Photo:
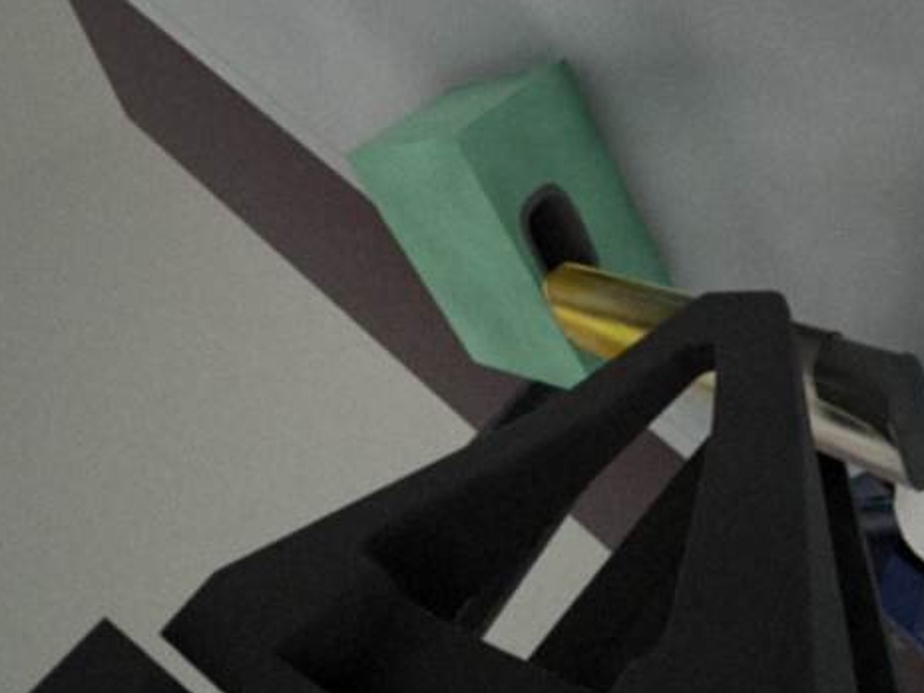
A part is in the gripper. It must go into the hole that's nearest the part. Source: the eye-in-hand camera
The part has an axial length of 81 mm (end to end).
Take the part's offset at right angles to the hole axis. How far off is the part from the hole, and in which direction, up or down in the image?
13.6 mm down
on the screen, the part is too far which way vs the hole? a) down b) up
a
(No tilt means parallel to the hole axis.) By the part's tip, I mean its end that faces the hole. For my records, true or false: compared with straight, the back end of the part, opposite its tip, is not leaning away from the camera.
True
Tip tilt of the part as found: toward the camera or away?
As found, the tip is tilted 7° away from the camera.
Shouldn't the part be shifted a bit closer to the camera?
No
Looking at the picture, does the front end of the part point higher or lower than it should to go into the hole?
higher
